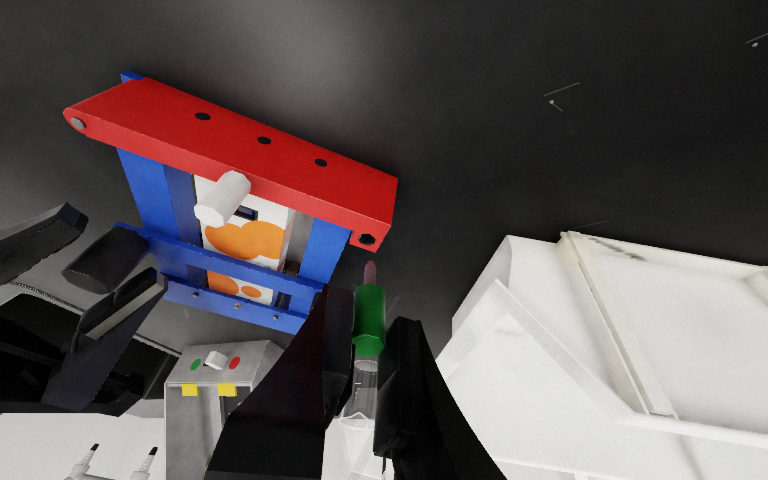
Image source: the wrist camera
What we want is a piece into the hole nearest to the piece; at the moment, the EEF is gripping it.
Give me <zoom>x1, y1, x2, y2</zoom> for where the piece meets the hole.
<zoom>320, 200, 430, 310</zoom>
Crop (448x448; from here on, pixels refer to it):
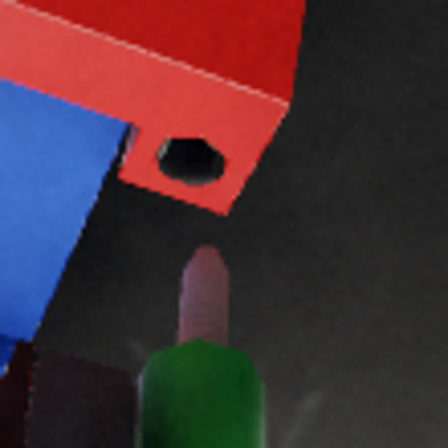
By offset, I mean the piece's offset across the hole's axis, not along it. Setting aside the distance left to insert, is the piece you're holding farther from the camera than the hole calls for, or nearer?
Farther
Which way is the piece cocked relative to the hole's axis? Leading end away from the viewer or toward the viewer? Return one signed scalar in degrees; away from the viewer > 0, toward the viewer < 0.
13
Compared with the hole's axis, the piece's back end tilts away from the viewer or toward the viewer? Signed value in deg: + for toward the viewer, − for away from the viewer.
13
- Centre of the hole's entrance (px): (190, 162)
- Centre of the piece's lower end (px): (207, 253)
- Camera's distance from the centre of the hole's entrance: 15.4 cm
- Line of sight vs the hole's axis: 47°
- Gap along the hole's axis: 8.4 mm
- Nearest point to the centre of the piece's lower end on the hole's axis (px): (179, 209)
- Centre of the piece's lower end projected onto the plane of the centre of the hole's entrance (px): (216, 206)
